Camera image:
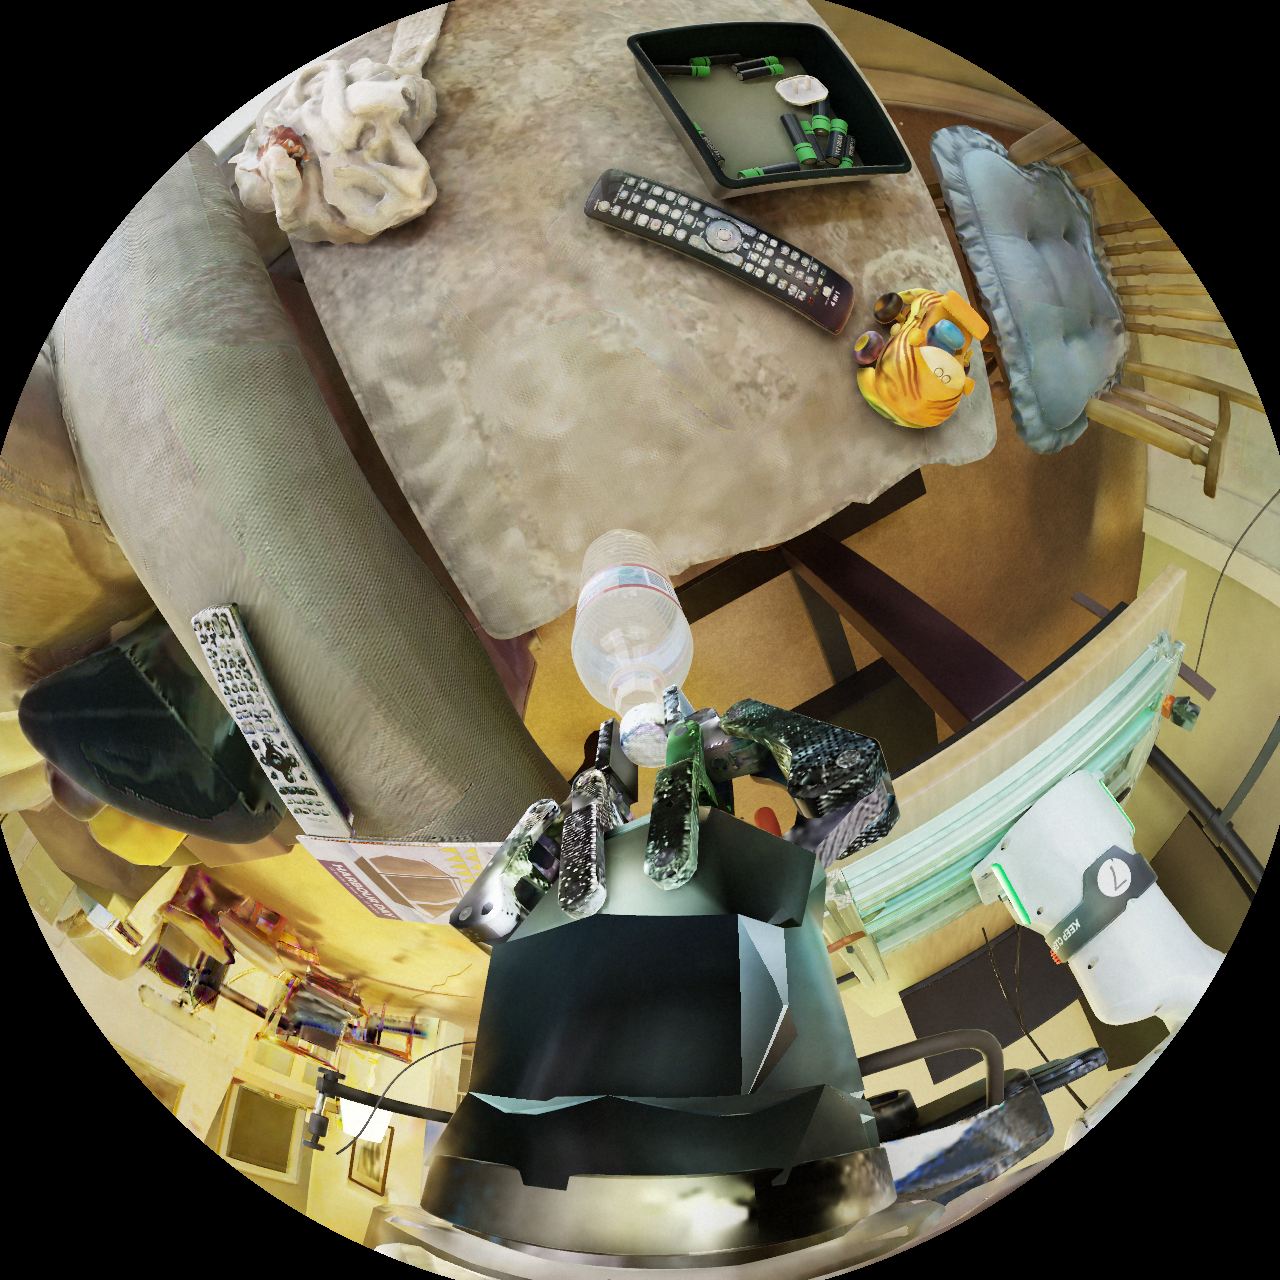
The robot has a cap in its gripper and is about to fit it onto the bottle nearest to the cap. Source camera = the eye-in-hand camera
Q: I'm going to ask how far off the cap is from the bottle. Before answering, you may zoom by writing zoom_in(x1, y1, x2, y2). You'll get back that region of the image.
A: zoom_in(580, 660, 700, 780)
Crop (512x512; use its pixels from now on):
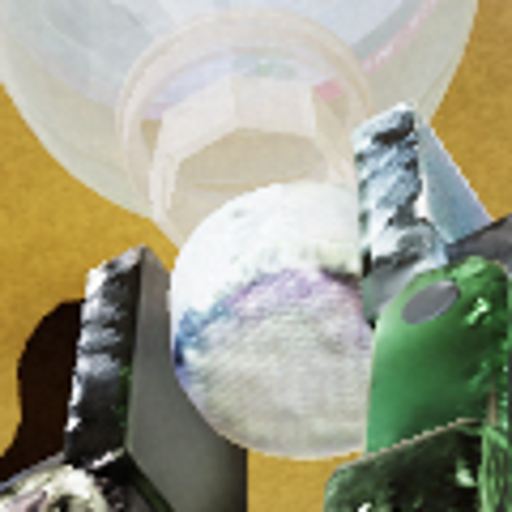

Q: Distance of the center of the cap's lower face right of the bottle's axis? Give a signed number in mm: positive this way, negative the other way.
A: 4

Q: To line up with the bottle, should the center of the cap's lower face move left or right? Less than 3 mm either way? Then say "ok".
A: Left

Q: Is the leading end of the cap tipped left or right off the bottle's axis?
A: Right

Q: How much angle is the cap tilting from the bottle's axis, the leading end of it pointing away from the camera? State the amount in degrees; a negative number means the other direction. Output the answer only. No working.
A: 5.7

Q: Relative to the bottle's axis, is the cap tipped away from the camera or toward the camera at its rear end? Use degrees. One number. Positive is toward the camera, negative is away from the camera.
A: 5.7

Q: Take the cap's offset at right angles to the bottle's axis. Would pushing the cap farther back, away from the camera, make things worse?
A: Yes
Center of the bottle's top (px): [255, 199]
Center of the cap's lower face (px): [305, 295]
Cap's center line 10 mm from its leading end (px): [310, 355]
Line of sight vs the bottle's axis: 37.1 degrees
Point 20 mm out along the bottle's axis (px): [272, 325]
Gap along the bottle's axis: 12 mm
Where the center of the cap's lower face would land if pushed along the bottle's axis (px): [294, 223]
